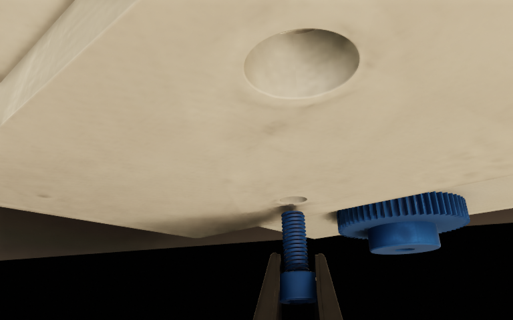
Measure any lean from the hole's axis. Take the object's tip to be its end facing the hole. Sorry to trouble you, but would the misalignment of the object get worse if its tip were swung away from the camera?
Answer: Yes
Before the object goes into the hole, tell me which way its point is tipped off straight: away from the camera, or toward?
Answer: Away
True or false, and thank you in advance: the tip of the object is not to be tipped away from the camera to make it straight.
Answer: True
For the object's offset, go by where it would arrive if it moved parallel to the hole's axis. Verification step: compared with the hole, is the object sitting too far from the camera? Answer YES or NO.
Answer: YES
